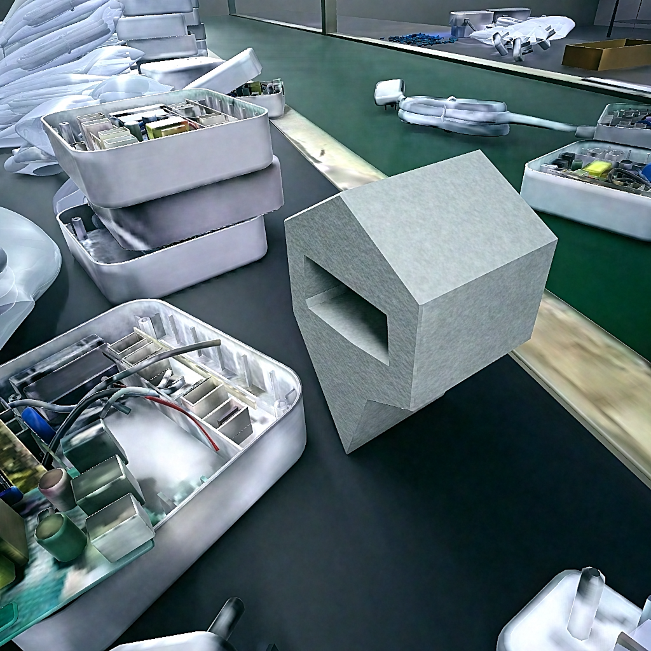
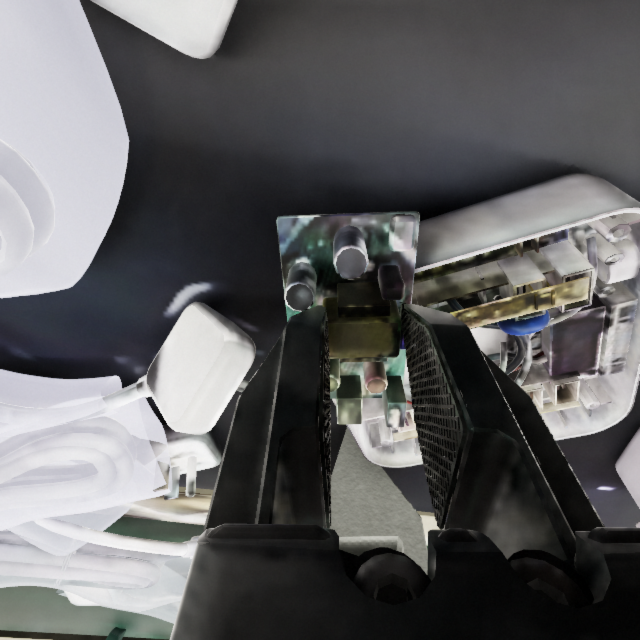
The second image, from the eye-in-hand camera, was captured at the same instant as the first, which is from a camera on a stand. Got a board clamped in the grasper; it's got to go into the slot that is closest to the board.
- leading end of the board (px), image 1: (130, 476)
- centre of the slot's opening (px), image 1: (342, 309)
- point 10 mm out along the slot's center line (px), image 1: (312, 322)
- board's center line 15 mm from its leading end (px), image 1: (68, 512)
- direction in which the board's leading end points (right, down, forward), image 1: [0.83, -0.45, 0.34]
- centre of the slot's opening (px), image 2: (354, 562)
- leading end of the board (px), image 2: (349, 411)
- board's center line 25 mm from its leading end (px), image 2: (349, 349)
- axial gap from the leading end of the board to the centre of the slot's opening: 64 mm
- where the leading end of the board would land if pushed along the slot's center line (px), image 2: (354, 503)
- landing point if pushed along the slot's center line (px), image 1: (341, 368)
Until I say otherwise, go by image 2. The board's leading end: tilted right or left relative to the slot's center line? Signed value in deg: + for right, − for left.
-2
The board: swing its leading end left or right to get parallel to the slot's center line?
right
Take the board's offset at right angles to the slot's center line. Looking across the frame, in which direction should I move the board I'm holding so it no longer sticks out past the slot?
To the left.
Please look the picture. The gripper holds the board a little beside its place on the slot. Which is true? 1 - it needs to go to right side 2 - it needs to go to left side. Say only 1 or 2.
2
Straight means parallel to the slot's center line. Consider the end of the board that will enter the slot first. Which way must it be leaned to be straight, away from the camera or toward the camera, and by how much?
Away from the camera, 7°
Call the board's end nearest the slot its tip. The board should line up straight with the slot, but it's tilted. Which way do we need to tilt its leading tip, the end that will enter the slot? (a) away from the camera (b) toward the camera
a
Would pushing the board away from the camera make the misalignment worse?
Yes
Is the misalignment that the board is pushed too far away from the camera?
Yes
